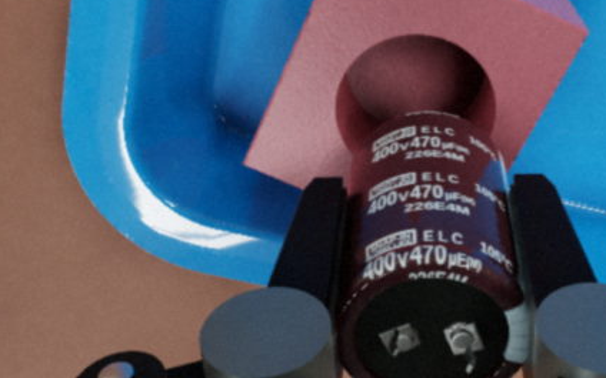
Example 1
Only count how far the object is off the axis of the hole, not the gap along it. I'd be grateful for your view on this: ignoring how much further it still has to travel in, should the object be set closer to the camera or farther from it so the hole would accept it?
closer

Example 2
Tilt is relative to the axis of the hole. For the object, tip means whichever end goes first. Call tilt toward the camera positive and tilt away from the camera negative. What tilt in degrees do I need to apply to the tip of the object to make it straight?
-6°

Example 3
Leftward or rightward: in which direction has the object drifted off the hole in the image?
Rightward
